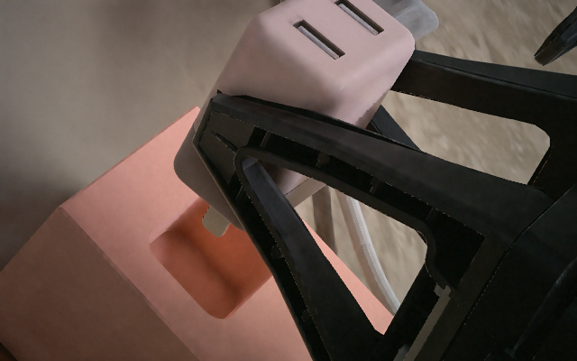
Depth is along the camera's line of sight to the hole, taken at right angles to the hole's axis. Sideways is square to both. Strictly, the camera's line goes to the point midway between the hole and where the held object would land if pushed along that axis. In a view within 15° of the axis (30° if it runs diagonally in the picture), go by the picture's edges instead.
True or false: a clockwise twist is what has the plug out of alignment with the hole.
True

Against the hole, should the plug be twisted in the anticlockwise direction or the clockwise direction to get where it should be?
anticlockwise

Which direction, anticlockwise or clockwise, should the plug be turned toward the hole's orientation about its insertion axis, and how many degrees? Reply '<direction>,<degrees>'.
anticlockwise,4

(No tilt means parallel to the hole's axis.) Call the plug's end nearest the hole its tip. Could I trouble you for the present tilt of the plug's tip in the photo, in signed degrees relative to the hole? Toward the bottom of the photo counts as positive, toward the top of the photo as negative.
+12°

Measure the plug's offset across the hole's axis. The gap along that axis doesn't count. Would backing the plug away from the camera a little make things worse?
No

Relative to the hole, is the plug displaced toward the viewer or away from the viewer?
Toward the viewer

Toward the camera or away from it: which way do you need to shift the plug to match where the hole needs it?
Away
